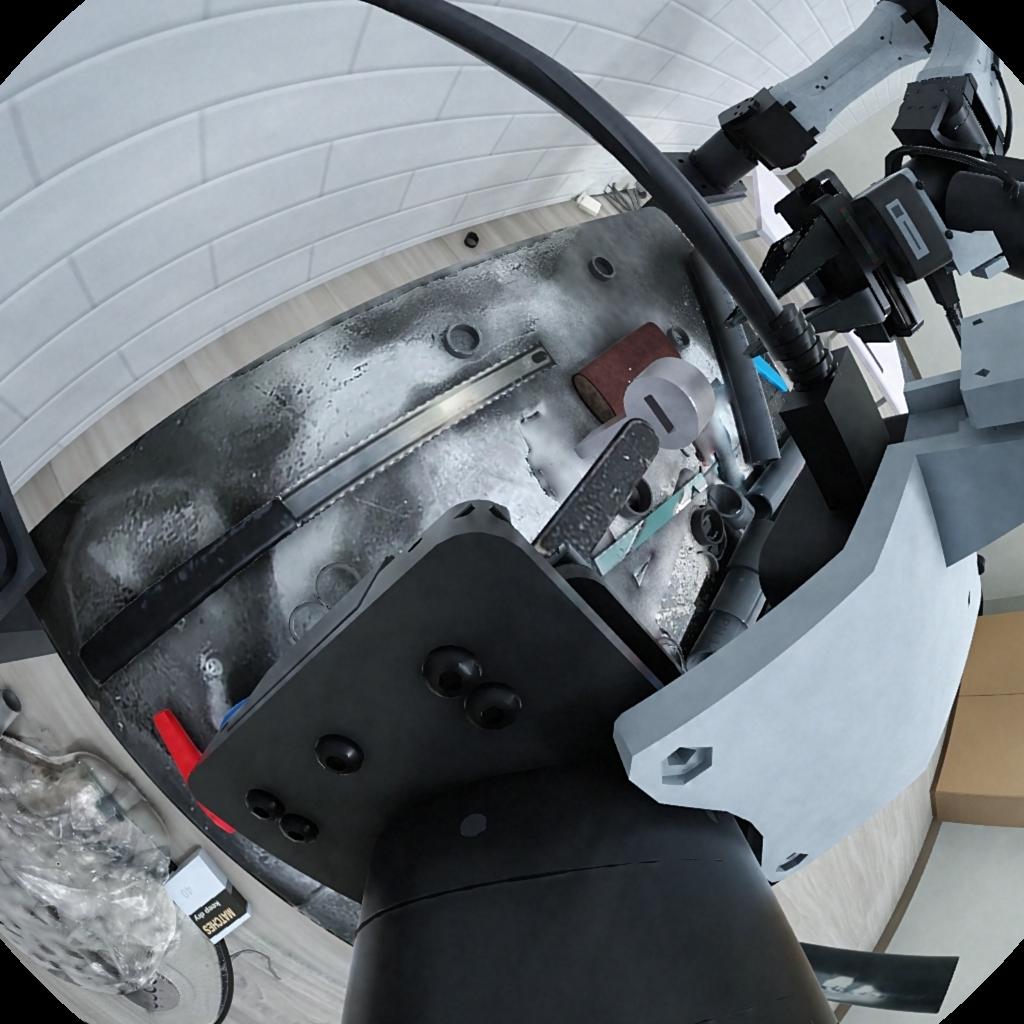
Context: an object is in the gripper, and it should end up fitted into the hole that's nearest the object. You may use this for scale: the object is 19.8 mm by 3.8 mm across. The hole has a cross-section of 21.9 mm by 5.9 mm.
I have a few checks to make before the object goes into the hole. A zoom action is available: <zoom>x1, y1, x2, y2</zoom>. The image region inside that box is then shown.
<zoom>540, 340, 710, 510</zoom>
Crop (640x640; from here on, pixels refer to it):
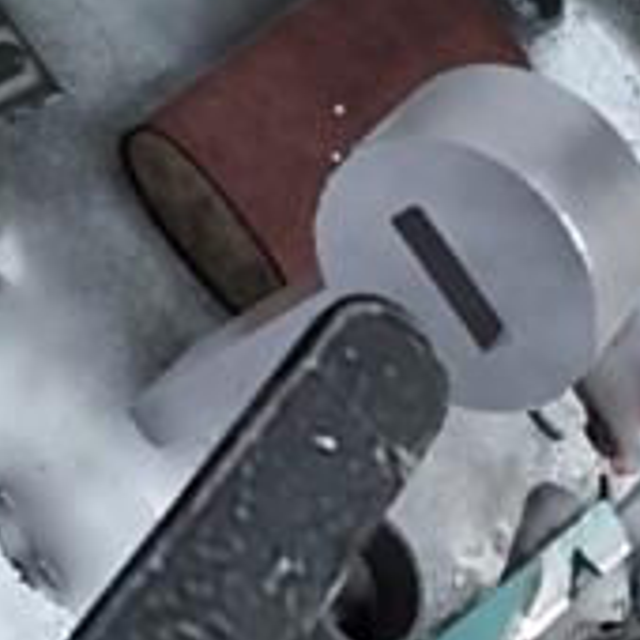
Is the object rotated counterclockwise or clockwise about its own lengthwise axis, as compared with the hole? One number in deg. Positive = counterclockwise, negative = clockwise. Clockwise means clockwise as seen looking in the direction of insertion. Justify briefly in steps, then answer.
Across its leading end, its midline runs from [382, 296] to [439, 356]
Matched to the hole, that would run from [385, 294] to [436, 358]
So it's rolled about 6° counterclockwise
=> +6
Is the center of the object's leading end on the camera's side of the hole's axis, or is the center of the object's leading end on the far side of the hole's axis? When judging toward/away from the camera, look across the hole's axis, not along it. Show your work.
Leading end at [411, 326], hole at [452, 279]
Gap along the axis ≈ 16.0 mm
Pushed straight in, it lands at [468, 262]
Its miss has a component of 23.6 px towards the camera
Scale that way ≈ 5.74 px/mm
Offset = 23.6 / 5.74 = 4.1 mm
=> Camera's side
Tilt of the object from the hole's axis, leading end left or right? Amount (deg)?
Left, 5 degrees
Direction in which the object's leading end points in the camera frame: [0.58, -0.68, 0.46]
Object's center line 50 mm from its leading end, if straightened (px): [183, 574]
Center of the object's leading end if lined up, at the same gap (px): [394, 343]
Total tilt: 5 degrees
